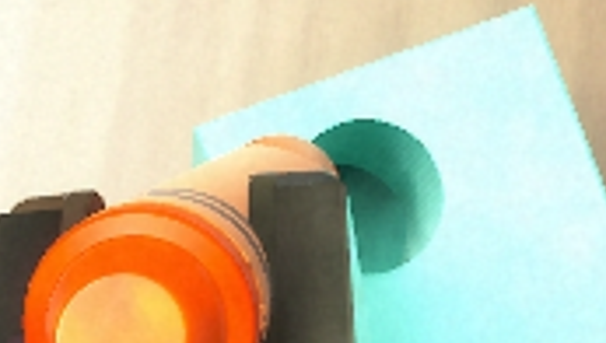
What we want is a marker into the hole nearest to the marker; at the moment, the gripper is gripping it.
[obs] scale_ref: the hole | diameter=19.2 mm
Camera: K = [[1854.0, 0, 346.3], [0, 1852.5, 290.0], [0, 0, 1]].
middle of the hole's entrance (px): (366, 196)
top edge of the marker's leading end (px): (280, 133)
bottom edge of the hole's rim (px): (366, 274)
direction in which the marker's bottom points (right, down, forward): [0.05, -0.12, 0.99]
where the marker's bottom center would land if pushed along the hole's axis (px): (279, 199)
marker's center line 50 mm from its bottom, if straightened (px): (312, 121)
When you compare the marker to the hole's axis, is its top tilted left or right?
left
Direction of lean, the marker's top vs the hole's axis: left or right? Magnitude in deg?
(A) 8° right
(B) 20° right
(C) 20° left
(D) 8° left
D
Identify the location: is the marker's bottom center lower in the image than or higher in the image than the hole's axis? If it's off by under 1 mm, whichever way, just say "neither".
neither
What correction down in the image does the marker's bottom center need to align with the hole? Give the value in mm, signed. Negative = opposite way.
-0.5
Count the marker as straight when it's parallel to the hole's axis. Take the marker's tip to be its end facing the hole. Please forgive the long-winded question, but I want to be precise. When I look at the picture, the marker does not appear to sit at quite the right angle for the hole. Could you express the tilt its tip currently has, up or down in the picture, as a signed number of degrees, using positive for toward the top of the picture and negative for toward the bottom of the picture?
+12°
